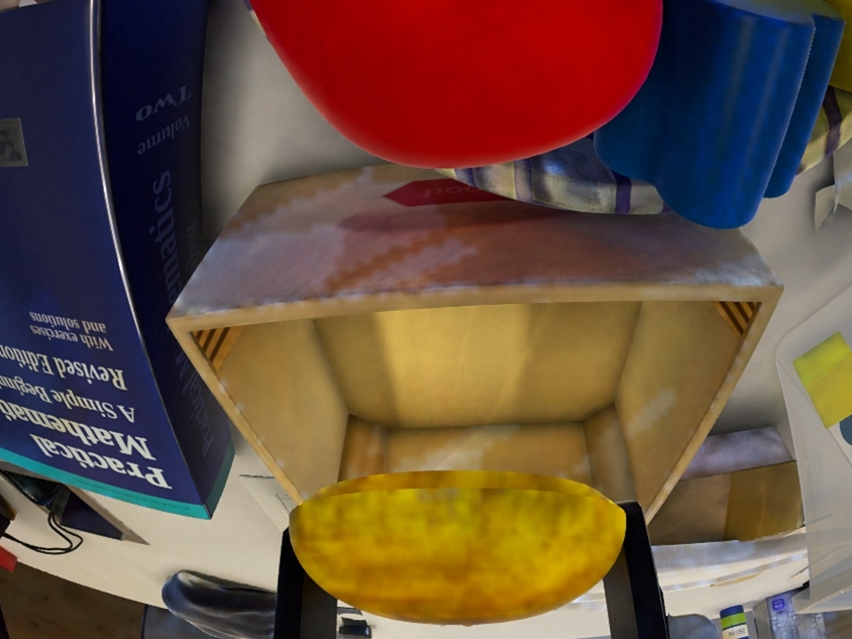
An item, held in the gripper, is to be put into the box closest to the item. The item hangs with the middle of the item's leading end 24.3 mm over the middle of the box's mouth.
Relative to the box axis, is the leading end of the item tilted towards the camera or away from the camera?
Towards

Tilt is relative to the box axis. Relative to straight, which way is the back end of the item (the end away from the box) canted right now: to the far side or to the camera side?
Far side

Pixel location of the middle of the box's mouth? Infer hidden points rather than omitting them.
(481, 470)

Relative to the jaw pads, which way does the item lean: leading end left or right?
Right

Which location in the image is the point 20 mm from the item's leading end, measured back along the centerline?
(456, 606)

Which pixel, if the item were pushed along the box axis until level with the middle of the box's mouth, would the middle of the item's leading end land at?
(457, 424)

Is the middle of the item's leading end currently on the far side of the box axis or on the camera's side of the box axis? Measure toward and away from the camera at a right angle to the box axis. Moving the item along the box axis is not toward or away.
Camera's side

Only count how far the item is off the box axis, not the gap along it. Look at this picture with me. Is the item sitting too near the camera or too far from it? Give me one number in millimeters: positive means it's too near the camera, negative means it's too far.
+23.5 mm

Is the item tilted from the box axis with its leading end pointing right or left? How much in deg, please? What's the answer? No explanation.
0 deg

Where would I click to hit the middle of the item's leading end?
(456, 515)

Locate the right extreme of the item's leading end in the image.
(605, 509)
